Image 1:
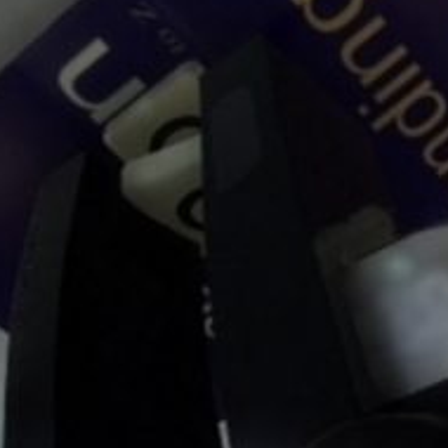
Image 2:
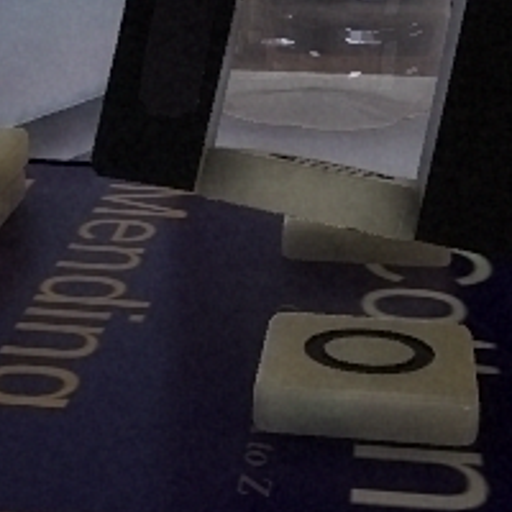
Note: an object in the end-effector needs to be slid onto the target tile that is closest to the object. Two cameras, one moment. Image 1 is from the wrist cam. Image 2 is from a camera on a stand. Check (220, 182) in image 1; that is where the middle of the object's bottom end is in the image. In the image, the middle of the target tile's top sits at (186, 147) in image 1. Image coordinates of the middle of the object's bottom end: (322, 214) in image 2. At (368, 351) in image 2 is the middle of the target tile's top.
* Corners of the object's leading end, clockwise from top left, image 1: (116, 165), (256, 108), (314, 192), (192, 237)
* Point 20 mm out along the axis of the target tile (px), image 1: (186, 233)
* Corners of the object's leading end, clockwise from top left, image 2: (188, 194), (250, 191), (445, 233), (407, 242)
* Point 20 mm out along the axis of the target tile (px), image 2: (380, 135)
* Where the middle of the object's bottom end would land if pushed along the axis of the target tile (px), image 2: (316, 342)
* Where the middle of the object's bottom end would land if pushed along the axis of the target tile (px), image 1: (216, 135)
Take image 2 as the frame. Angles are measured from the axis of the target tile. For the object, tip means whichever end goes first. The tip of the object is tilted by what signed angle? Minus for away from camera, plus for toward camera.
+12.7°
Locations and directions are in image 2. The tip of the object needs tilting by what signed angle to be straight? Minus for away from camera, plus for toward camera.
-12.7°
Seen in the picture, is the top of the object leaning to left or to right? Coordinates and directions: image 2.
right
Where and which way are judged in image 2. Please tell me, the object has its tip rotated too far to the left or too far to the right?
Too far to the left.
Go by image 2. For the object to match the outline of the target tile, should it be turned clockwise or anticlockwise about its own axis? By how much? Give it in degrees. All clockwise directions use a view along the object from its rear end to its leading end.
Anticlockwise, 12.4°
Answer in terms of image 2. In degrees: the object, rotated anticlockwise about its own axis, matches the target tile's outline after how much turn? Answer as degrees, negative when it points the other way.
12.4
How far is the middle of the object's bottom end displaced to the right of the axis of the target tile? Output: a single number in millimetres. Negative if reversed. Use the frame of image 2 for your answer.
-4.7
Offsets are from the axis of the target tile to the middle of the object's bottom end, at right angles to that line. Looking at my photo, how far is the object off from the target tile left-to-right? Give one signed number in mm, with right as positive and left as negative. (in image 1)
+4.5 mm
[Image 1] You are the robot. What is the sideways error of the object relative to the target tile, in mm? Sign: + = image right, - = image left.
+4.5 mm
